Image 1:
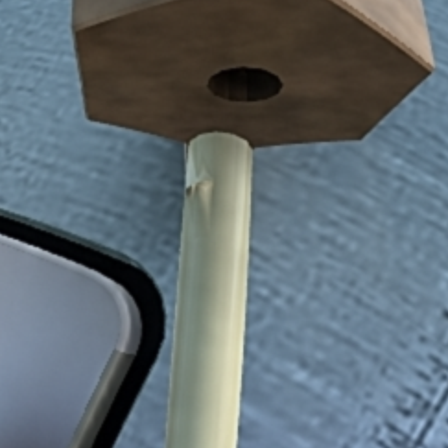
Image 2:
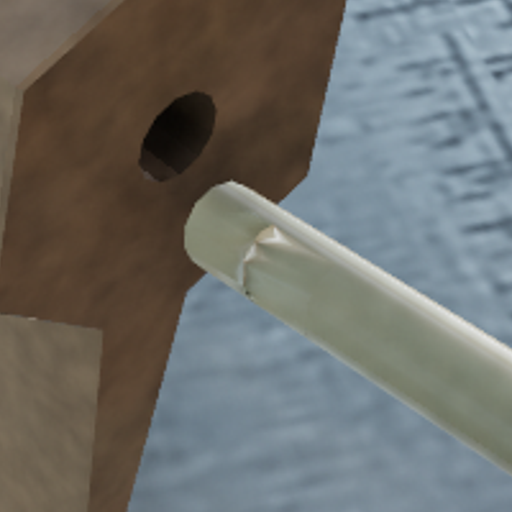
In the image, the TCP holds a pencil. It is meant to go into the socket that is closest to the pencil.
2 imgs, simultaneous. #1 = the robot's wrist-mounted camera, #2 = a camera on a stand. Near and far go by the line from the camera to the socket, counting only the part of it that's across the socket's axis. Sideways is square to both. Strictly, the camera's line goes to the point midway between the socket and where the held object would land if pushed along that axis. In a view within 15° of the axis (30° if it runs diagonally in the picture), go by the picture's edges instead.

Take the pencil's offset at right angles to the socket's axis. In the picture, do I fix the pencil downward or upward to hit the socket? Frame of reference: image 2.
Fix it upward in the picture.
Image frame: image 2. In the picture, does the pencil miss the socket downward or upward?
It misses downward in the picture.
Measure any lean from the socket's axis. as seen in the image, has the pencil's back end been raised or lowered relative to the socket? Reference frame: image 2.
it's been raised.
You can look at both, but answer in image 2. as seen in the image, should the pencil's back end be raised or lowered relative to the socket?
it should be lowered.
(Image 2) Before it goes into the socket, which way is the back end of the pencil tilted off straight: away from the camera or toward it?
The back end is tilted 10° toward the camera.
